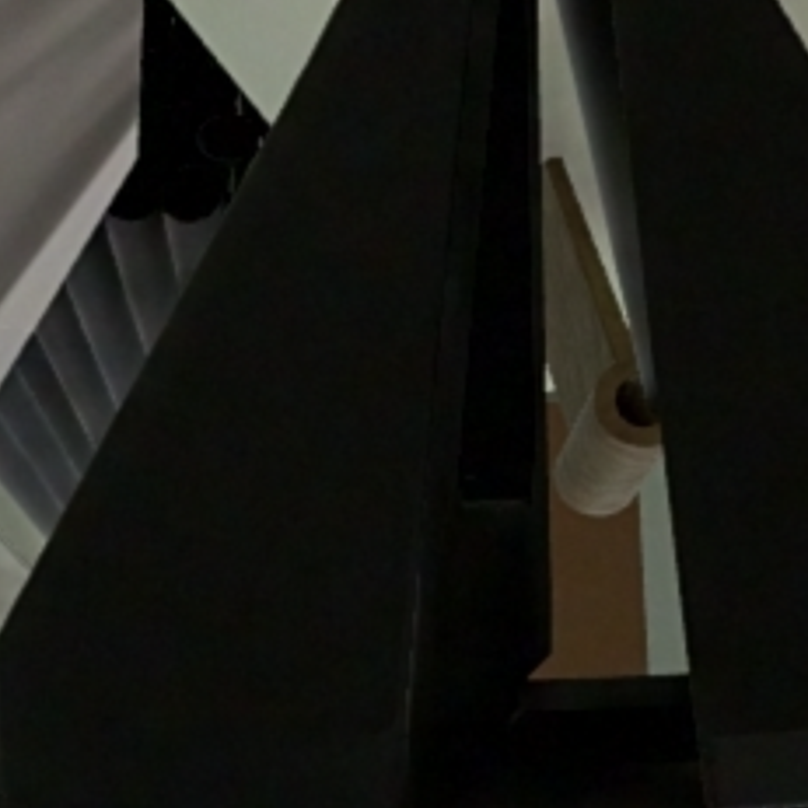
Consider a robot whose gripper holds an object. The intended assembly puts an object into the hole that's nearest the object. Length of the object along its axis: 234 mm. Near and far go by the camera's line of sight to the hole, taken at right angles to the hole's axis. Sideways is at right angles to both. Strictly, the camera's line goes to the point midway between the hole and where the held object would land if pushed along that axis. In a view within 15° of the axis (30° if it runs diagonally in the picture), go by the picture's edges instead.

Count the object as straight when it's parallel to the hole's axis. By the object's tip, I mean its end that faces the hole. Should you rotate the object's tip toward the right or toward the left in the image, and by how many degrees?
Toward the left, 10°

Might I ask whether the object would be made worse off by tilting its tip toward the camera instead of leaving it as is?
No

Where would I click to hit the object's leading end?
(671, 396)

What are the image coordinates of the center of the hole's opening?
(643, 400)

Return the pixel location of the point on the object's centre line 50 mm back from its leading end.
(656, 309)

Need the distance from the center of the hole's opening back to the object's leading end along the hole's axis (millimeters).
8 mm

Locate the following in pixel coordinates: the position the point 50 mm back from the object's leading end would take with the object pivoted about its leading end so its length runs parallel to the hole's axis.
(732, 303)

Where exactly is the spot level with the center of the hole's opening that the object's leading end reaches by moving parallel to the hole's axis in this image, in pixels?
(663, 408)

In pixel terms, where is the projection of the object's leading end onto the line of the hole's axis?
(650, 388)
